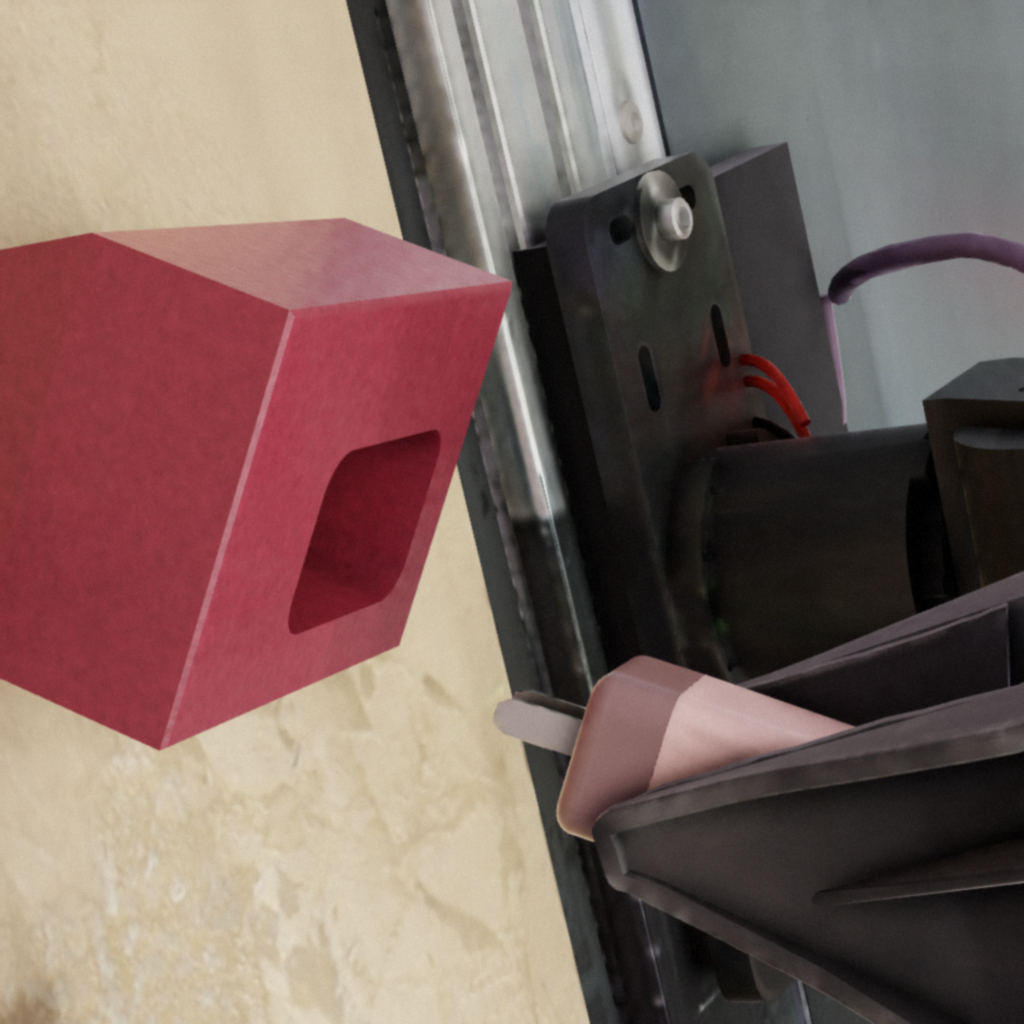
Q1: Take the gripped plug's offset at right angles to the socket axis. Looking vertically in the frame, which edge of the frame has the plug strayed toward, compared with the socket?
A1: The bottom edge
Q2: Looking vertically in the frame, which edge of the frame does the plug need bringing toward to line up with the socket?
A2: The top edge
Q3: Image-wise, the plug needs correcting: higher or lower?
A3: Higher
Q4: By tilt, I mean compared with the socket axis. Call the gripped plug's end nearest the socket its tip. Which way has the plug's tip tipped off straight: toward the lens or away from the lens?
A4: Toward the lens, by 6.2°.
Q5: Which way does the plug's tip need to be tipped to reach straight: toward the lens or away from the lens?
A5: Away from the lens, by 6.2°.
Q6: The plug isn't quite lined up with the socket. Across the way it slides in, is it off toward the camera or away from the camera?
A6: away
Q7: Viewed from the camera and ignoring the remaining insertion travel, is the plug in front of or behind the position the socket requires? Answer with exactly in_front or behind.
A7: behind
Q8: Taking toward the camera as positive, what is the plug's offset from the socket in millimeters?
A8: -26 mm
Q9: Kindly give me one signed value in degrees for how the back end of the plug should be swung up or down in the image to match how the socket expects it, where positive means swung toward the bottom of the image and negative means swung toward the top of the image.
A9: +4.9°
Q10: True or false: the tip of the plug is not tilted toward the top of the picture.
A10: True
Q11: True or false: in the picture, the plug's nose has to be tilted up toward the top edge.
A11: True
